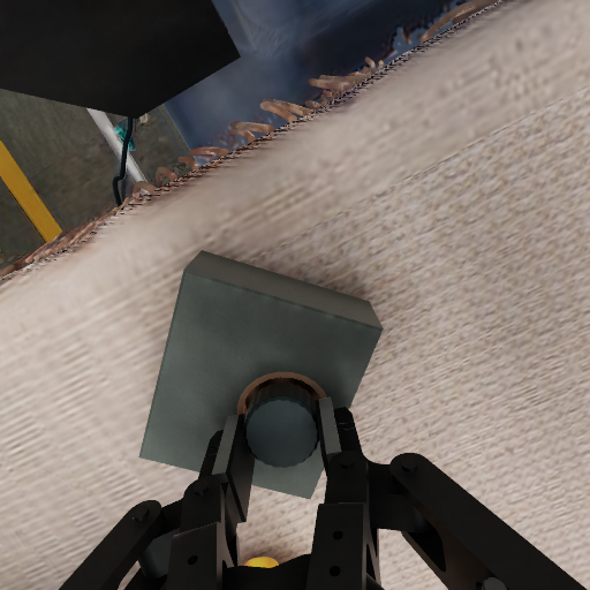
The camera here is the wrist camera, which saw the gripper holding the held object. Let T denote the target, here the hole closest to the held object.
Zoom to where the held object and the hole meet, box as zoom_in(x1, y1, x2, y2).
zoom_in(220, 340, 360, 480)
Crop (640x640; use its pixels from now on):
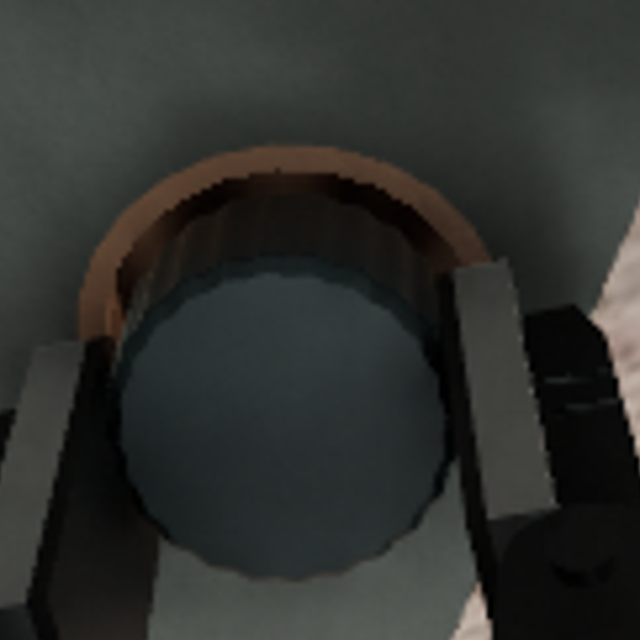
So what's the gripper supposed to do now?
Swing the held object's tail end 11° further from the camera, pivoting on its leading end. Then slide it straight in.
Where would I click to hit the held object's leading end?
[290, 350]
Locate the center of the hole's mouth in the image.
[292, 332]
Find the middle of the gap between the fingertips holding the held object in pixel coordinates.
[294, 428]
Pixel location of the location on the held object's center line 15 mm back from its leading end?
[282, 427]
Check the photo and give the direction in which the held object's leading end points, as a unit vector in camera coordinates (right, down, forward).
[0.02, -0.15, 0.99]
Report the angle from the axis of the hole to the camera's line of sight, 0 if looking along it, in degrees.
35°
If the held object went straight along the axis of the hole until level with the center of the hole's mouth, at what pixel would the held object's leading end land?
[291, 329]
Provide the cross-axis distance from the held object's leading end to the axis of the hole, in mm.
0.4 mm
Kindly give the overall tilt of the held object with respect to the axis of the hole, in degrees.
11°
